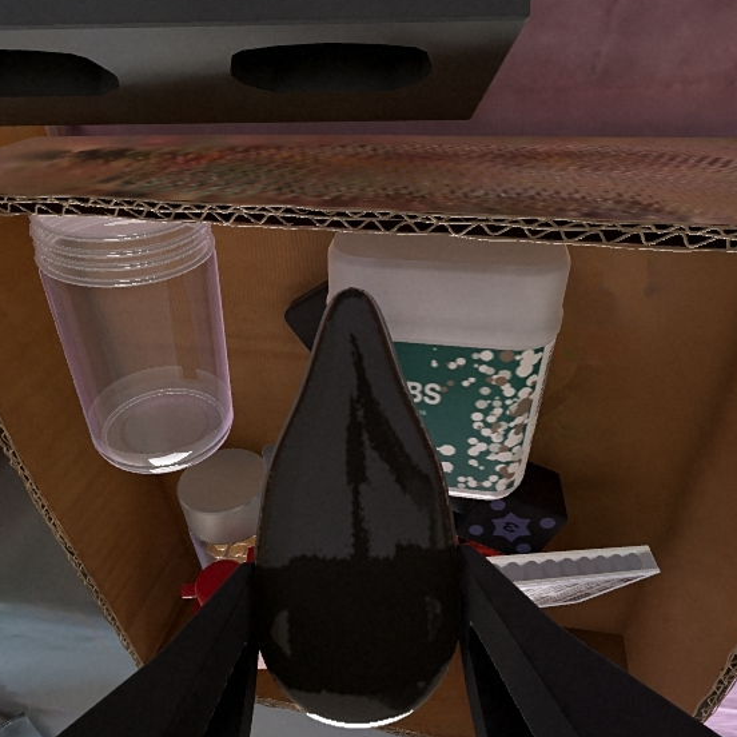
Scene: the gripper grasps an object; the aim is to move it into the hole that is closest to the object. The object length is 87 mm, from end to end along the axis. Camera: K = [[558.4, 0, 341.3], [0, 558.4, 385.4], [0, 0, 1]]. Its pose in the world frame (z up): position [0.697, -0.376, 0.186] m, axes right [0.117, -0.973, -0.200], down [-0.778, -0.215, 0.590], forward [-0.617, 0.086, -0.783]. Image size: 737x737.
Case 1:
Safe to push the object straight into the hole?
Not yet. Swing the object's rear end 11.3 degrees to the far side, pivoting on its leading end. Shift the object 4 mm left and 3 mm to the far side. Then slide it straight in.
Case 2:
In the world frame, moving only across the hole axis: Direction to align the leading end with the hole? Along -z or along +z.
-z
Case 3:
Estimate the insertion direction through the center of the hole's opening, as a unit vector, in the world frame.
[0.85, 0.21, -0.49]
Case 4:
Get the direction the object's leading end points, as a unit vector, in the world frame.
[0.73, 0.23, -0.64]
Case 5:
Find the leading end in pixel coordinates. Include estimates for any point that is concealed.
[352, 287]
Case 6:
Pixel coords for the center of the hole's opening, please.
[330, 69]
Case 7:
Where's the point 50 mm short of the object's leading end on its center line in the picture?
[355, 532]
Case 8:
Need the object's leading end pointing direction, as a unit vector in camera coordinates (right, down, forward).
[-0.01, -1.00, 0.07]
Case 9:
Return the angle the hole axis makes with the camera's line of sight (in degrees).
67.7 degrees
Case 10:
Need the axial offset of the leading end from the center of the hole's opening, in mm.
44 mm
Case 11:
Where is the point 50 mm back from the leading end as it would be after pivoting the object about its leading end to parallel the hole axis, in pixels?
[352, 519]
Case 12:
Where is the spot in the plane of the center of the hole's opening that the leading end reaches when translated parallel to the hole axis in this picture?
[352, 63]
